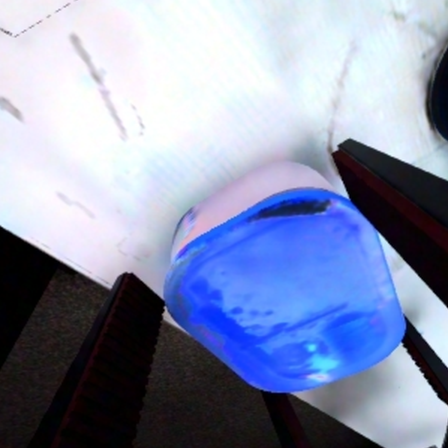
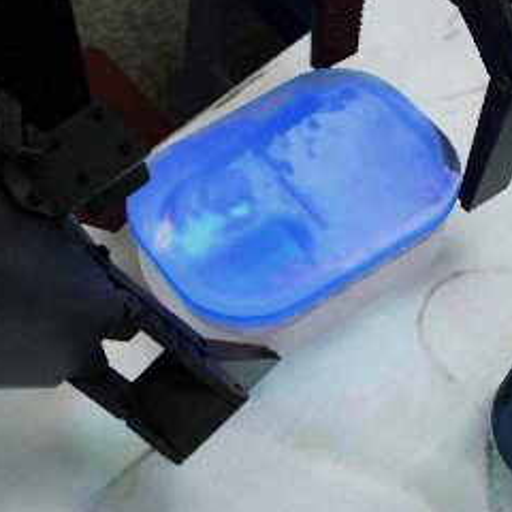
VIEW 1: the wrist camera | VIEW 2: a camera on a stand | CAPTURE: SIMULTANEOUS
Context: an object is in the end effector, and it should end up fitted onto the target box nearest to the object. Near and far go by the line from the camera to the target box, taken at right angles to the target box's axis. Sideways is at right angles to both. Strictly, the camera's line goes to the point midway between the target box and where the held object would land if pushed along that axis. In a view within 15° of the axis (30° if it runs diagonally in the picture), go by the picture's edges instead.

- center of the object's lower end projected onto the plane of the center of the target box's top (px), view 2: (293, 198)

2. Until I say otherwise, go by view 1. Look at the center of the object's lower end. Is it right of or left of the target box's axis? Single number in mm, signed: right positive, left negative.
-0.8

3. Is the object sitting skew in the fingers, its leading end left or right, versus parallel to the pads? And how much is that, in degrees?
Hard to tell from this view: probably between 14 degrees left and 14 degrees right. A closer look or another angle would help.
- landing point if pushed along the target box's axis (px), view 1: (292, 307)
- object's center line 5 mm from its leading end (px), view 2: (293, 184)
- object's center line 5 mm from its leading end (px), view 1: (298, 322)
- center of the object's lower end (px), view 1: (296, 315)
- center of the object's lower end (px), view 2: (293, 192)

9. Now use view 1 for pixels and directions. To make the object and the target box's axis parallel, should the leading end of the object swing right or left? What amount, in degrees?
left, 5 degrees

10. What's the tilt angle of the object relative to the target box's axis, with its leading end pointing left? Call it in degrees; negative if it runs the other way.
-5
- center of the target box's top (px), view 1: (294, 307)
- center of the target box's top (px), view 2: (294, 200)
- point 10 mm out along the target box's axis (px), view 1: (300, 321)
